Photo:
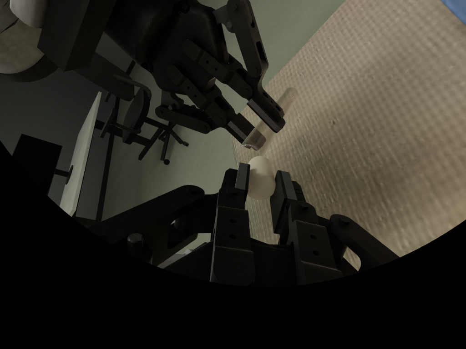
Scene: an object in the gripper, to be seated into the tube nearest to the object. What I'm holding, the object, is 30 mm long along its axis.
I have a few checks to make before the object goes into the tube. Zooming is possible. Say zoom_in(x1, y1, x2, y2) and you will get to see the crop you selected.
zoom_in(210, 120, 320, 230)
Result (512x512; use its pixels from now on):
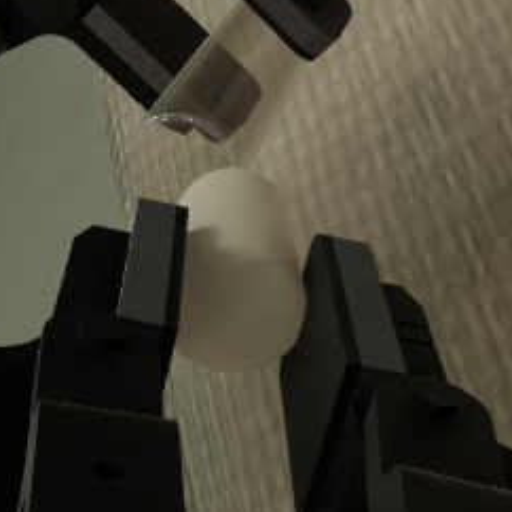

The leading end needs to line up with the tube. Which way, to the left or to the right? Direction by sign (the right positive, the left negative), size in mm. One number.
-13.9

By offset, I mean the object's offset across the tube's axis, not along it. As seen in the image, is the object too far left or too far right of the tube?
Too far right

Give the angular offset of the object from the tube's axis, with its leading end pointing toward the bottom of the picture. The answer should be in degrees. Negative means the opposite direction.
4

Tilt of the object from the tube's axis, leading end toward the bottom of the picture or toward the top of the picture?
down

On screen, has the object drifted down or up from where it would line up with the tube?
Up

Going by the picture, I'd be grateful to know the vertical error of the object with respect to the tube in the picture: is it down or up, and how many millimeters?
Up, 3.8 mm

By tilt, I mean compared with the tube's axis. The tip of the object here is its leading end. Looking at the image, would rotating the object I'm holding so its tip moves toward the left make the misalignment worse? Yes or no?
Yes

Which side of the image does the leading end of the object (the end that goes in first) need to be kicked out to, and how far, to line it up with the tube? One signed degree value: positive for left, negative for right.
-15°
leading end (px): [231, 215]
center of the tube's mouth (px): [178, 171]
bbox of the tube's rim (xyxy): [128, 122, 230, 218]
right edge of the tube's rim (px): [230, 179]
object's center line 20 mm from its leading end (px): [232, 277]
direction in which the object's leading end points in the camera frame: [0.08, -0.44, 0.89]
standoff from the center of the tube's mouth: 18.8 mm
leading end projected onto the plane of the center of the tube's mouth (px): [261, 163]
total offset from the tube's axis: 14.4 mm
